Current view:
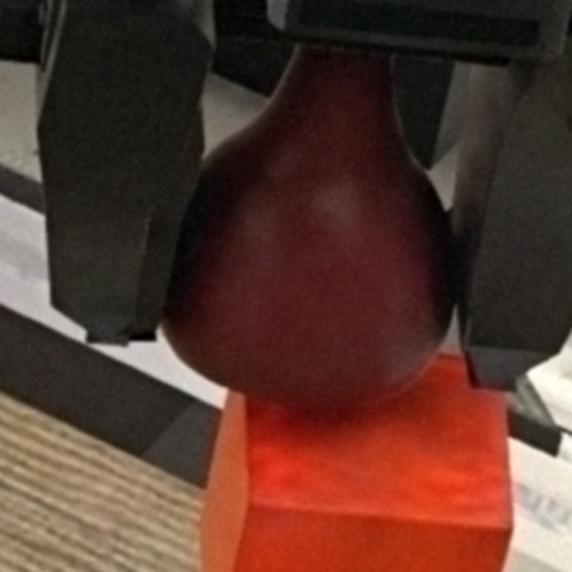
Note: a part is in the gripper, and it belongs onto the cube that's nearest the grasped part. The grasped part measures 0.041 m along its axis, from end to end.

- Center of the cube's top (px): (376, 424)
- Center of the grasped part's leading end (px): (291, 349)
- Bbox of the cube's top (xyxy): [240, 321, 518, 530]
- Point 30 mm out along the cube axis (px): (428, 204)
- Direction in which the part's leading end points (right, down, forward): [-0.16, 0.89, 0.43]
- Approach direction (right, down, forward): [-0.16, 0.78, 0.61]
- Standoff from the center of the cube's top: 4.6 mm
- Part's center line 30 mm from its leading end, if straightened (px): (340, 127)
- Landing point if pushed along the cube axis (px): (284, 381)
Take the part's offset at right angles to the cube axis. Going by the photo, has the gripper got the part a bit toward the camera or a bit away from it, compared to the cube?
A bit away from the camera, 3.7 mm.
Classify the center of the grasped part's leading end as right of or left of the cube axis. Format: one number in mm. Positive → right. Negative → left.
-10.8
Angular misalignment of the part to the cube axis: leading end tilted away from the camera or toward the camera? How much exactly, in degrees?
Toward, 12 deg
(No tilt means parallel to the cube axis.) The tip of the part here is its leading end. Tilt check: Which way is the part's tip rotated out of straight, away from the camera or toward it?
The tip is rotated 12° toward the camera.
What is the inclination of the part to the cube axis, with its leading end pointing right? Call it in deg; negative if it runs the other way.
2
